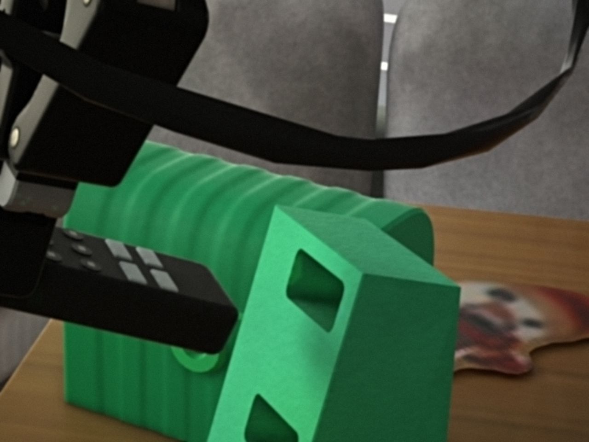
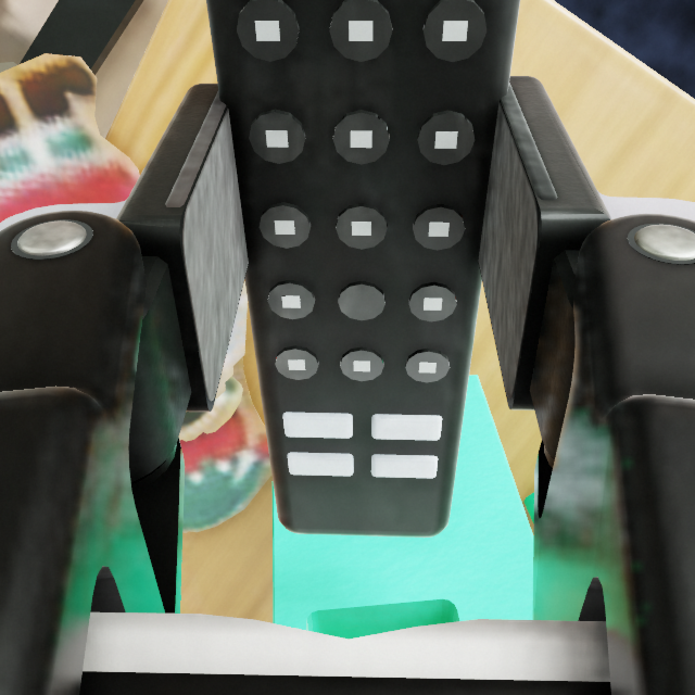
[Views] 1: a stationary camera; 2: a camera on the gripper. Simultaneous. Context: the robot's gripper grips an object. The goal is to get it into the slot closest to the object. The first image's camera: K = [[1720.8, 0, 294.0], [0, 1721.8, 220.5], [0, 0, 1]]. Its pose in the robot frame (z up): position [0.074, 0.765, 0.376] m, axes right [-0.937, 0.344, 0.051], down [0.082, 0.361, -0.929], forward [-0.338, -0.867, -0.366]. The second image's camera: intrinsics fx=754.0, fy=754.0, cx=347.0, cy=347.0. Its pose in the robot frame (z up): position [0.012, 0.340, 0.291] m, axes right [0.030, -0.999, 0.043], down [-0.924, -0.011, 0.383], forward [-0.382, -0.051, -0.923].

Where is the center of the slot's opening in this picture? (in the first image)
[314, 289]
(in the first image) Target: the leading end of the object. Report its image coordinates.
[217, 310]
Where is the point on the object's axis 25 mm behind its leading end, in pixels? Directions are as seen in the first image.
[142, 292]
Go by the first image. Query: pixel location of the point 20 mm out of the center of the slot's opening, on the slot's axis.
[256, 281]
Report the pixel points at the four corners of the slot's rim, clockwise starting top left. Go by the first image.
[298, 245], [346, 284], [330, 335], [283, 295]
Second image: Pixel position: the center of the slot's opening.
[384, 638]
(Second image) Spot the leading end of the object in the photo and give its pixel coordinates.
[363, 507]
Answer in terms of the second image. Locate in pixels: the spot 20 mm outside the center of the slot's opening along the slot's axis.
[384, 582]
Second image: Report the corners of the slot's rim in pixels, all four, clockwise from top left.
[305, 611], [454, 597], [470, 667], [308, 683]
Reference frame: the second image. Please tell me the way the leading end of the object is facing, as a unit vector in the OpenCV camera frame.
[0.02, 0.73, 0.69]
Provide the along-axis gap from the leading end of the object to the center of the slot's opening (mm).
31.5
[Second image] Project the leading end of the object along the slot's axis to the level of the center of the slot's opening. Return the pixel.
[366, 600]
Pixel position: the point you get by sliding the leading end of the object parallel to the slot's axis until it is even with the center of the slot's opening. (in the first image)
[309, 322]
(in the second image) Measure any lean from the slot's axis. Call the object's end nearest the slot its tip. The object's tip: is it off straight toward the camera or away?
Away, by 6°.
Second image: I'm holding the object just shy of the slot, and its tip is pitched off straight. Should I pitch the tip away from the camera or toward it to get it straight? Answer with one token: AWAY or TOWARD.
TOWARD
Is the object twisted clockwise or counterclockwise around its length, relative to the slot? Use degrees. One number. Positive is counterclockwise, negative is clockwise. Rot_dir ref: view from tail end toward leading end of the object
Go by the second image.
-7
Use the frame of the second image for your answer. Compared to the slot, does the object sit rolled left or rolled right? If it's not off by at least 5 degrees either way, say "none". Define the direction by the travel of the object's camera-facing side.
left
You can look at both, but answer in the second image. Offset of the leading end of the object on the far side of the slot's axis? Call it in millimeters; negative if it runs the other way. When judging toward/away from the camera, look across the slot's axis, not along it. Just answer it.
9.2
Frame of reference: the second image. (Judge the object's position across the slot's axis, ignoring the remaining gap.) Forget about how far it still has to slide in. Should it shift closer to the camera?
Yes
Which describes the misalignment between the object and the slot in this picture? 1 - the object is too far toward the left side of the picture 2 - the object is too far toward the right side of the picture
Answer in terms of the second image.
1
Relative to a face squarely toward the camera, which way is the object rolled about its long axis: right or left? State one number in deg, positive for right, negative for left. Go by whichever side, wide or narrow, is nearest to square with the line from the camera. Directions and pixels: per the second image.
-2
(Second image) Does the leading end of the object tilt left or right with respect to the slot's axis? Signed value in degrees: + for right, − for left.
-1
